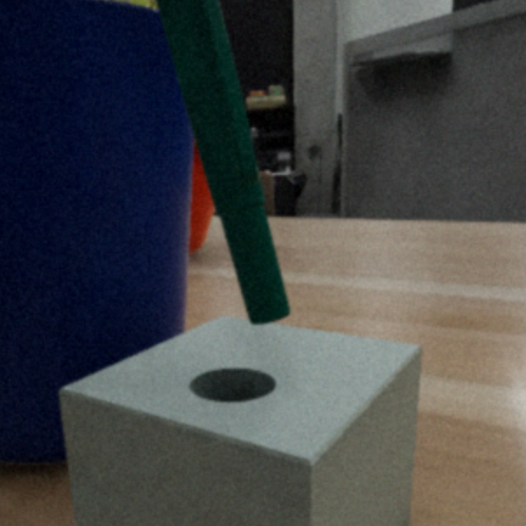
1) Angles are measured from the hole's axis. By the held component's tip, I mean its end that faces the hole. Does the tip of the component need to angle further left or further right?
Further left

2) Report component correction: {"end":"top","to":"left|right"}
{"end":"top","to":"right"}

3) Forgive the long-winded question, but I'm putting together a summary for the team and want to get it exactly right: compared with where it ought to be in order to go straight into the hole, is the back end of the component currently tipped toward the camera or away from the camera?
Away

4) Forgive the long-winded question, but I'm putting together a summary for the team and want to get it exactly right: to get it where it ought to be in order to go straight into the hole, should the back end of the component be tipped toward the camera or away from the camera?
Toward

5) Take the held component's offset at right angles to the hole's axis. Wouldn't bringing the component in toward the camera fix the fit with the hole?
Yes

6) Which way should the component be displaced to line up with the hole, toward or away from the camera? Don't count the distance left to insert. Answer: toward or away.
toward

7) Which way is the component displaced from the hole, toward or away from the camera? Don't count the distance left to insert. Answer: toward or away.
away

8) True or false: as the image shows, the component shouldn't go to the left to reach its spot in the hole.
False

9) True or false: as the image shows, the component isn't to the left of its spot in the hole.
True

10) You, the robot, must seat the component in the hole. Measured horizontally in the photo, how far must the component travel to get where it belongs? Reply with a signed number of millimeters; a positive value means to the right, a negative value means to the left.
-6 mm
